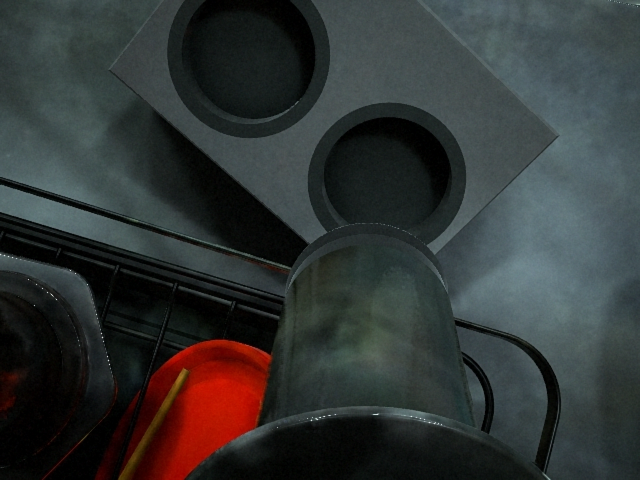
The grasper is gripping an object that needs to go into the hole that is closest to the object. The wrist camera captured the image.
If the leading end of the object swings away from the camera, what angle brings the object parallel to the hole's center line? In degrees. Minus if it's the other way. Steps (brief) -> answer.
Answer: If it were straight, the object would be seen about 23° from end-on
It's seen about 27° from end-on
Its tail end leans 27 - 23 = 4° away from the camera, so its leading end points towards the camera
Answer: 4

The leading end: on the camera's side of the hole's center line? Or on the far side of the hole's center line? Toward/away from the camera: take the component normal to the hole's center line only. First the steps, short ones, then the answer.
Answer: Leading end at [365, 297], hole at [386, 182]
Gap along the axis ≈ 77.0 mm
Pushed straight in, it lands at [368, 229]
Its miss has a component of 47.1 px away from the camera
Scale that way ≈ 2.23 px/mm
Offset = 47.1 / 2.23 = 21.1 mm
Answer: Far side

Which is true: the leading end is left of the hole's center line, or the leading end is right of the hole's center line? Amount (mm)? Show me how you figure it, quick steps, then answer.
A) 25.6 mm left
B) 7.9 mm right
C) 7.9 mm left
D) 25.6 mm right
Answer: Leading end at [365, 297], hole at [386, 182]
Gap along the axis ≈ 77.0 mm
Pushed straight in, it lands at [368, 229]
Its miss has a component of 18.4 px left
Scale that way ≈ 2.32 px/mm
Offset = 18.4 / 2.32 = 7.9 mm
Answer: C

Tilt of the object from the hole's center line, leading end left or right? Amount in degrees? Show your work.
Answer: Leading end at [365, 297]
50 mm back along its center line: [366, 380]
If it were straight, that would be at [363, 368]
The difference has a component of 2.5 px right
At about 3.65 px/mm, that's 2.5 / 3.65 = 0.7 mm
Its tail end leans asin(0.7 / 50) = 1° that way, so its leading end points left
Answer: Left, 1°

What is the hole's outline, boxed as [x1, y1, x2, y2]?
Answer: [321, 117, 451, 243]

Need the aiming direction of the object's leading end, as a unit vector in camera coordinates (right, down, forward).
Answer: [0.06, -0.38, 0.92]

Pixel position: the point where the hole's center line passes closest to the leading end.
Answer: [389, 238]
